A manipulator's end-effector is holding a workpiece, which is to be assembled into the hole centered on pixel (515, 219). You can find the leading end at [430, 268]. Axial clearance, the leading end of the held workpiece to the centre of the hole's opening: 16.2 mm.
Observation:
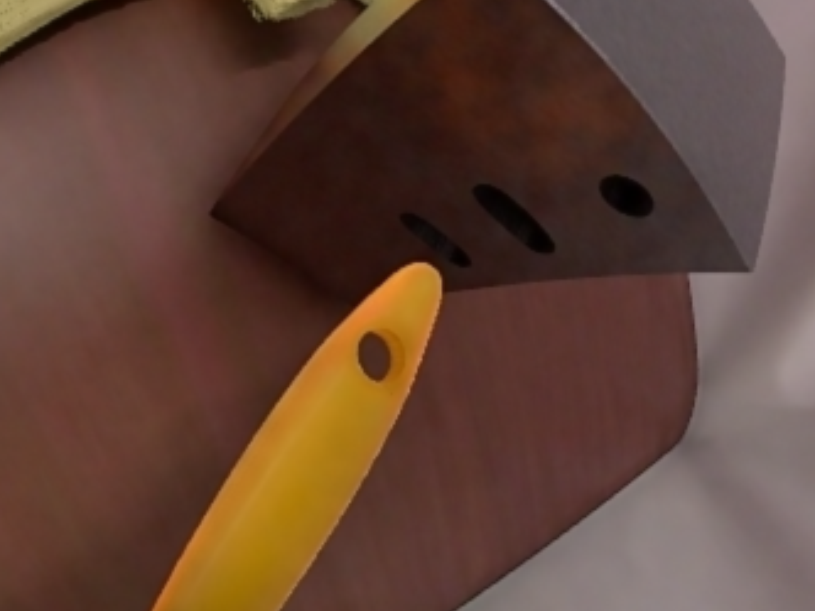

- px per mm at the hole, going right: 6.4
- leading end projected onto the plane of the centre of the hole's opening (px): [471, 192]
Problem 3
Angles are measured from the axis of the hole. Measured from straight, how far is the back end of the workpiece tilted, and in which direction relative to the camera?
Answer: 6°, toward the camera
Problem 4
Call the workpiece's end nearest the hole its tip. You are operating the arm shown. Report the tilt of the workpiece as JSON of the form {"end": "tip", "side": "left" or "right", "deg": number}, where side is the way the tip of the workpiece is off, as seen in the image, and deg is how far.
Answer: {"end": "tip", "side": "right", "deg": 3}
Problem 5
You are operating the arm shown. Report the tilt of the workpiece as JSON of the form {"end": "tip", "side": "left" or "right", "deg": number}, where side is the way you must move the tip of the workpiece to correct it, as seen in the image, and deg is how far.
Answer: {"end": "tip", "side": "left", "deg": 3}
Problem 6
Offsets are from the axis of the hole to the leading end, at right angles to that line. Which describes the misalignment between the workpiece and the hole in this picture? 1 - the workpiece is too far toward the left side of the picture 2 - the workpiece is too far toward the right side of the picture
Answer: 1
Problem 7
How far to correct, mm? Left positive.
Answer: -8.0 mm
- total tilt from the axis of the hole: 7°
